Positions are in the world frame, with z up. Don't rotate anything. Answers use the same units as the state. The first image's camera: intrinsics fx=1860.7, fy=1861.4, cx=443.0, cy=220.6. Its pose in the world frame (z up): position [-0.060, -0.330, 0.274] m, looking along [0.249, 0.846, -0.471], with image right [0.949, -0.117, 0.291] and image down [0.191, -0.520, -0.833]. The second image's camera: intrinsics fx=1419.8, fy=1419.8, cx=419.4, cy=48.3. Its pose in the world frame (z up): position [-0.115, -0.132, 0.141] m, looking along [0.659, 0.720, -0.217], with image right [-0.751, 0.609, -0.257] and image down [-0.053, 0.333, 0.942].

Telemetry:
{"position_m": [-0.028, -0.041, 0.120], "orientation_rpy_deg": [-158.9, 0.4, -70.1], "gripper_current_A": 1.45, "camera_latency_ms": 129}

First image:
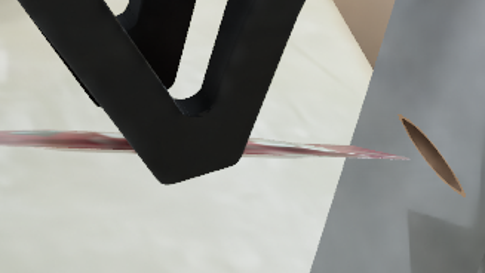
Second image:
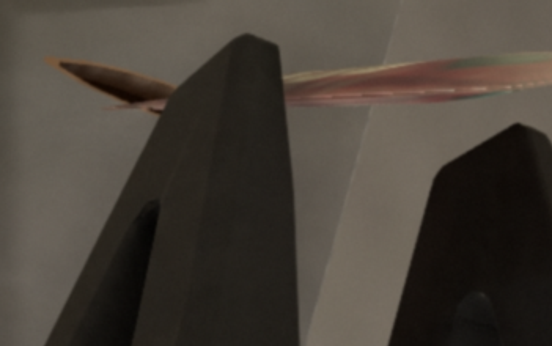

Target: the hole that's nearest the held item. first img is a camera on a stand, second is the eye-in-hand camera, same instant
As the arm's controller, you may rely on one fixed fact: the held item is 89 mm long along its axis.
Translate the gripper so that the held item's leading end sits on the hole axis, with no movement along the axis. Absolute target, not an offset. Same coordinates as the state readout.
[-0.028, -0.041, 0.120]

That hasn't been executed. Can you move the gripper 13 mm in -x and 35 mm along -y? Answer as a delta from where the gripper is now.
[-0.013, -0.035, 0.000]
